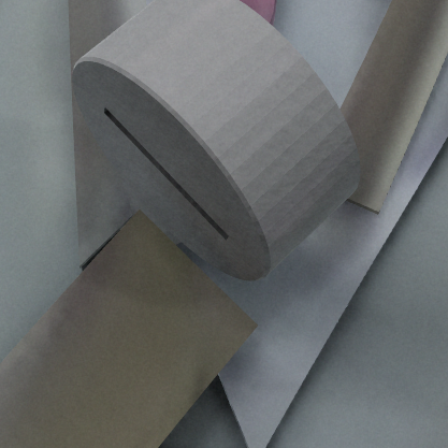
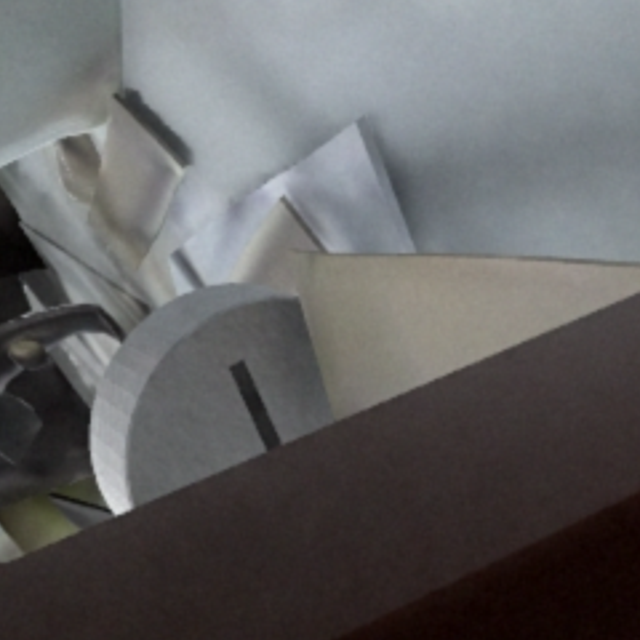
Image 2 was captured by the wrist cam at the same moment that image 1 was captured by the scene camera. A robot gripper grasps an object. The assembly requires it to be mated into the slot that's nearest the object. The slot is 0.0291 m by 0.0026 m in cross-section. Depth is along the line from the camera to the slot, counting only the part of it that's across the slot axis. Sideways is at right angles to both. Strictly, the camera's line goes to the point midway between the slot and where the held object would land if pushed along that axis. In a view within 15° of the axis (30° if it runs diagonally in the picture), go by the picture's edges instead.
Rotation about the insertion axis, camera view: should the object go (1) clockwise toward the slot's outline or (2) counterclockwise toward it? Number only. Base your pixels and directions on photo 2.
2
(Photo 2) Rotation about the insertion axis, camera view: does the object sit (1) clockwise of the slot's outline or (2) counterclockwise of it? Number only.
1
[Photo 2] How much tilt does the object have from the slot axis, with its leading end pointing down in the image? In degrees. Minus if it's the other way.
1.1
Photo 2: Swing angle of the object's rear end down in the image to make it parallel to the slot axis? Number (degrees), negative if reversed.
1.1
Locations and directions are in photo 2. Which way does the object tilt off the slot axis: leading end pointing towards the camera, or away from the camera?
away
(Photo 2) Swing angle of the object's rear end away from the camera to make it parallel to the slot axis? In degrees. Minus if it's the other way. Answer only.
9.1
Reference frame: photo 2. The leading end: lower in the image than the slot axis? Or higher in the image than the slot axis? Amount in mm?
higher, 18 mm
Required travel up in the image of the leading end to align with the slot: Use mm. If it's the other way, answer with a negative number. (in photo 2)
-18
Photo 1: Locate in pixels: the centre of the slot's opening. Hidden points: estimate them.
(164, 173)
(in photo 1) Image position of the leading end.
(199, 265)
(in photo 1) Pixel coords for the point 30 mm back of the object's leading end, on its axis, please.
(82, 407)
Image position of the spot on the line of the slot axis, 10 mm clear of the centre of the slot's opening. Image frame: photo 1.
(119, 212)
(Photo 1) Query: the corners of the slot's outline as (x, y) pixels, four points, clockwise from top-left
(104, 106), (228, 236), (226, 240), (104, 112)
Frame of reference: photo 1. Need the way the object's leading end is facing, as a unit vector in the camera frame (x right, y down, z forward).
[0.60, -0.64, 0.48]
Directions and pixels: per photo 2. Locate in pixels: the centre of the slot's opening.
(273, 444)
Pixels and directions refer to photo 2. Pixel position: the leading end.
(312, 333)
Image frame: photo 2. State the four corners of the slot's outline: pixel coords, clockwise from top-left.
(228, 367), (243, 358), (316, 519), (302, 528)
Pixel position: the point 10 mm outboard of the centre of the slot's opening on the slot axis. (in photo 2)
(297, 458)
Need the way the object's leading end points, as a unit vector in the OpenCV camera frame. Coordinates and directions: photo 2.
[-0.40, 0.12, 0.91]
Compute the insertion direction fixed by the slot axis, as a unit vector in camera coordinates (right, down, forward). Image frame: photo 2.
[-0.52, 0.03, 0.86]
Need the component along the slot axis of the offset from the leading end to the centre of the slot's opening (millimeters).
3 mm
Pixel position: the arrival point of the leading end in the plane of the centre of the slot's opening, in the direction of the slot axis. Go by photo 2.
(304, 331)
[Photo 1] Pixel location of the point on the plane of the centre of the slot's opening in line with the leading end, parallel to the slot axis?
(212, 253)
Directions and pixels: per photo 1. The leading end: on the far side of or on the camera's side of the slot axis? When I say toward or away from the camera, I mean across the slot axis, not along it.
far side
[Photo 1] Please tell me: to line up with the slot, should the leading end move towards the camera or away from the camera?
towards
